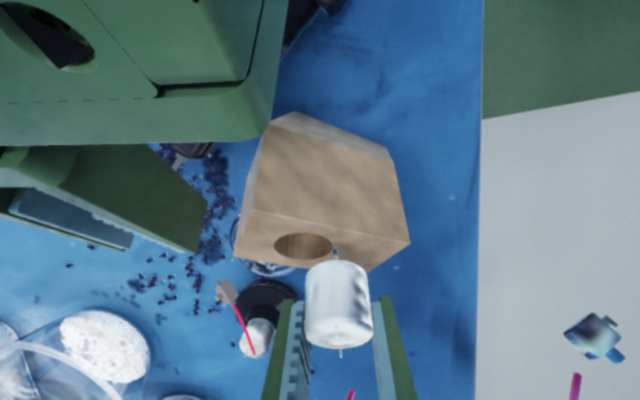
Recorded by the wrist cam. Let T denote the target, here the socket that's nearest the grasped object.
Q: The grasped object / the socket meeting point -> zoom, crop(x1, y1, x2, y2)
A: crop(200, 130, 470, 400)
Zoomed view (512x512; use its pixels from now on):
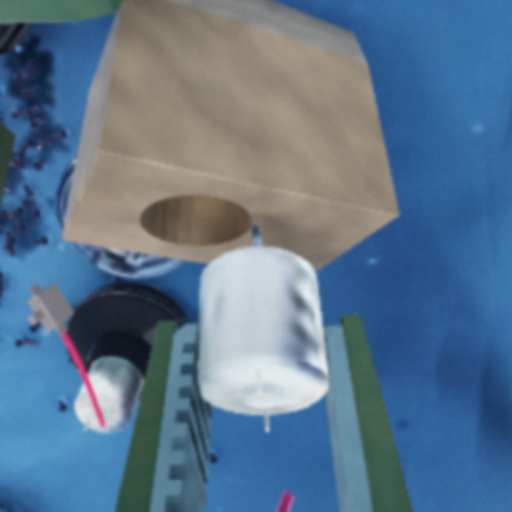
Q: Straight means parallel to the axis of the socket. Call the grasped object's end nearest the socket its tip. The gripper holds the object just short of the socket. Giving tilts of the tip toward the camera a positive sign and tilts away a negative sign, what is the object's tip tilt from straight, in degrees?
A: -11°
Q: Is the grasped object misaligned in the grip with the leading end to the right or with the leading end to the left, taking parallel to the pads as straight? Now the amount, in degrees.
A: left, 1 deg
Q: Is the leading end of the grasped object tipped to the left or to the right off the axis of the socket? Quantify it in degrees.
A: right, 1 deg
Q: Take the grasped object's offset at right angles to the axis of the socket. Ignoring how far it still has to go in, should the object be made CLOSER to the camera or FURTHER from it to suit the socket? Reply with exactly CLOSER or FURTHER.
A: FURTHER
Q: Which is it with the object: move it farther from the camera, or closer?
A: Move it farther from the camera, 5.3 mm.
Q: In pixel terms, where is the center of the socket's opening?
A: [196, 222]
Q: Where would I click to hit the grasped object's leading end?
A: [256, 227]
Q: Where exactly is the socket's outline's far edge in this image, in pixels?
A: [198, 245]
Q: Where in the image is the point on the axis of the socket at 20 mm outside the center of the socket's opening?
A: [193, 306]
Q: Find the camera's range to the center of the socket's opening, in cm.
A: 13.1 cm
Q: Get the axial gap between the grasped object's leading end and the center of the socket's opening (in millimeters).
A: 3.8 mm
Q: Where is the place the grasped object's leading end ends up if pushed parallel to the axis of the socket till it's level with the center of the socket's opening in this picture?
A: [255, 212]
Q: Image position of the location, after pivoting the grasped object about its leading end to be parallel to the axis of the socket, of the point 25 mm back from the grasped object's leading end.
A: [260, 341]
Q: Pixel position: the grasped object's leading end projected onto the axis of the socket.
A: [195, 237]
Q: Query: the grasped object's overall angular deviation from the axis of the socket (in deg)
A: 11 deg
